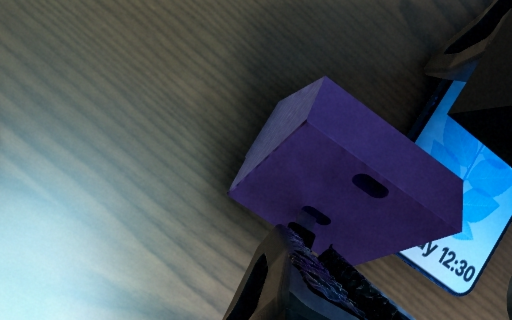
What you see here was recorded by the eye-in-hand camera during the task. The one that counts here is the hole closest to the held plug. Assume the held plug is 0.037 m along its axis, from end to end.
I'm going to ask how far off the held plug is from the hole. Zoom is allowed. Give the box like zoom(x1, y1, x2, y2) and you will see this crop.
zoom(260, 160, 360, 260)
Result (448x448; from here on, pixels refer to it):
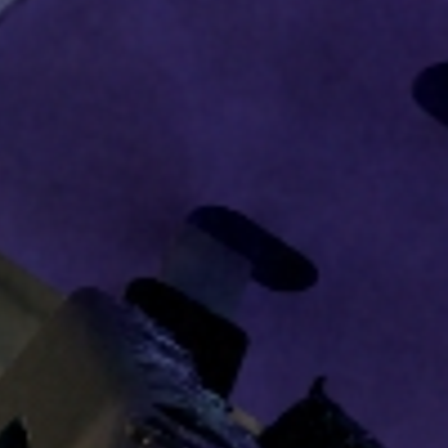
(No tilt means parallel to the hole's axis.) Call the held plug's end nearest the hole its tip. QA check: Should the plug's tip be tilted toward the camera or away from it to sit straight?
The tip should be tilted 10° away from the camera.
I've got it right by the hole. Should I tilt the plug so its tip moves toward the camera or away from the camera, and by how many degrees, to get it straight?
Tip away from the camera, 10°
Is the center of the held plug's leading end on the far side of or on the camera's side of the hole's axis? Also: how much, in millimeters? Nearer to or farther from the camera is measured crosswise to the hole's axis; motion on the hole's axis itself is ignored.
0 mm
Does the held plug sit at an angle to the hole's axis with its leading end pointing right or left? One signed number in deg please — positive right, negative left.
2
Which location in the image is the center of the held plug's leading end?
(215, 244)
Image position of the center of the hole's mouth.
(250, 249)
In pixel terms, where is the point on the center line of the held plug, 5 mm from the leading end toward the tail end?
(196, 294)
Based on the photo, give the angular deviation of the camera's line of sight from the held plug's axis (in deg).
67°
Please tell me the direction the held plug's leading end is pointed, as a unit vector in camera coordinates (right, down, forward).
[0.40, -0.79, 0.46]
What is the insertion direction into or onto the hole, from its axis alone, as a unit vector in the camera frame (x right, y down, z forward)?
[0.36, -0.71, 0.61]
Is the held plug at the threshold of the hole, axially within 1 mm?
Yes
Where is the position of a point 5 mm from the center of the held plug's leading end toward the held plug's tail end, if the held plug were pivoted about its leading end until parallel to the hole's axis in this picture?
(199, 290)
